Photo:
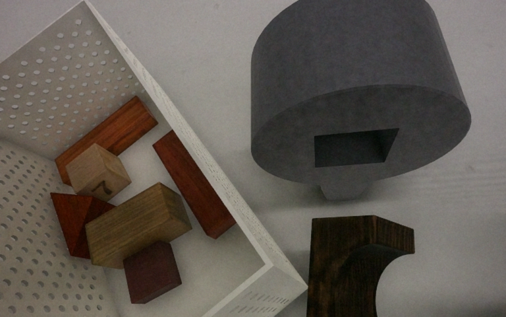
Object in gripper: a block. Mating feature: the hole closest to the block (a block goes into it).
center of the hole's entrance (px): [352, 150]
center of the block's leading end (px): [361, 223]
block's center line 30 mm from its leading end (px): [361, 302]
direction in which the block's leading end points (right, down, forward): [0.12, -0.94, 0.33]
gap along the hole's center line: 29 mm
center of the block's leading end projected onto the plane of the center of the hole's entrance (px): [352, 158]
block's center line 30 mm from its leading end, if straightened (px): [373, 302]
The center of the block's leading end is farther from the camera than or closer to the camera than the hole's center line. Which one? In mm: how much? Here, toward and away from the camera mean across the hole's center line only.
farther, 9 mm
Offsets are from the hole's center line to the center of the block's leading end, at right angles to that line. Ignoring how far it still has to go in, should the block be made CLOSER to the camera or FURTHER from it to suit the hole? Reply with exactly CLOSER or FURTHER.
CLOSER
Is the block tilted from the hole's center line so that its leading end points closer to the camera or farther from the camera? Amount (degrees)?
closer, 3°
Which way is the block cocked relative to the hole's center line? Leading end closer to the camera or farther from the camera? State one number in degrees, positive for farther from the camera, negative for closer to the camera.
-3
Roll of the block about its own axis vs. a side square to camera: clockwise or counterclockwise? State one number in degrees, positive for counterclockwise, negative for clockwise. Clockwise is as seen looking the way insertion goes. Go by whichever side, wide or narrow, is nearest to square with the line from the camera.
33
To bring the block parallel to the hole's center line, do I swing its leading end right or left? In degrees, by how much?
left, 9°
